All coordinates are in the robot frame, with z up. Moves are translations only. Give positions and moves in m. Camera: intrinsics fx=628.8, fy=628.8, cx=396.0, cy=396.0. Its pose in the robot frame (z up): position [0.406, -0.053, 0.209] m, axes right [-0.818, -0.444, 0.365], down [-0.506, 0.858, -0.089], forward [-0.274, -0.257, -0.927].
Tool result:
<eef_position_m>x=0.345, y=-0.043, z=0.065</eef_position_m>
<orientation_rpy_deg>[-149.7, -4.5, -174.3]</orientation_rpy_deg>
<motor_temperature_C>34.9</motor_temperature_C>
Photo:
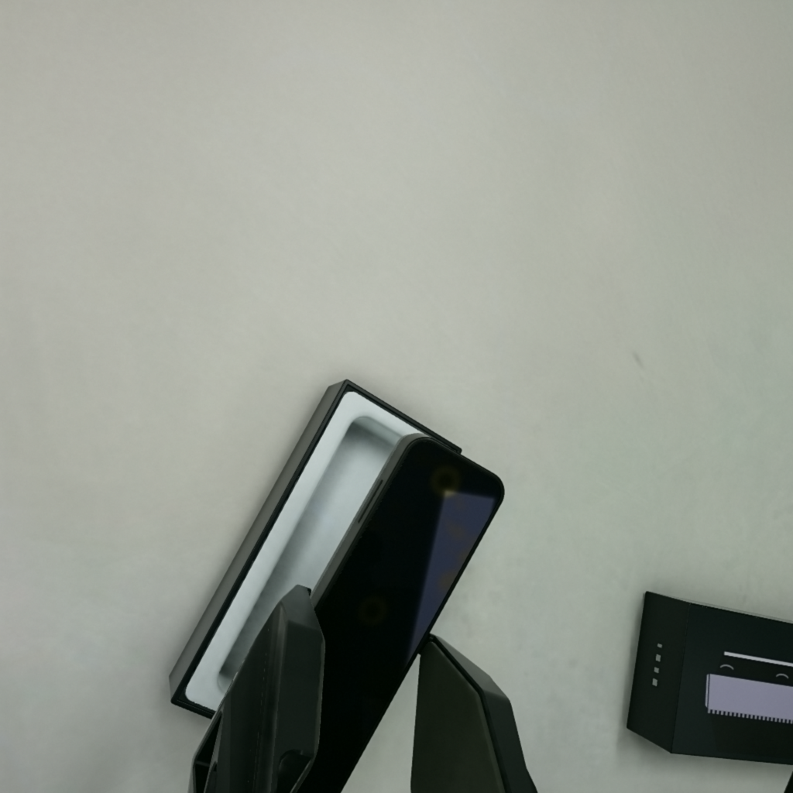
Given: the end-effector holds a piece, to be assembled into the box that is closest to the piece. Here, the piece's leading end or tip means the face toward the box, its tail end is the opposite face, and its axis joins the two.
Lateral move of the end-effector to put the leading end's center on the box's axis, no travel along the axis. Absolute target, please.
x=0.345, y=-0.047, z=0.065

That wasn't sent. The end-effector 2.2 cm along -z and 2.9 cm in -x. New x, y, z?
x=0.316, y=-0.043, z=0.043

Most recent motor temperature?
34.9 C
